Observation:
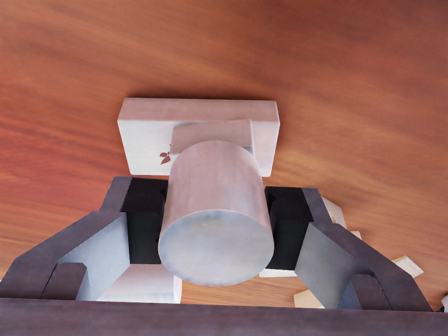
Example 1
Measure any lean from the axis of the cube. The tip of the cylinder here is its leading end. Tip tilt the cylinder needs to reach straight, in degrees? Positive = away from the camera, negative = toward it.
-10.4°
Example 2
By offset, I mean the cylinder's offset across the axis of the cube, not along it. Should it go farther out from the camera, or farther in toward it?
Farther out from the camera, 13.9 mm.
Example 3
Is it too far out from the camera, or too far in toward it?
Too far in toward the camera, 13.9 mm.
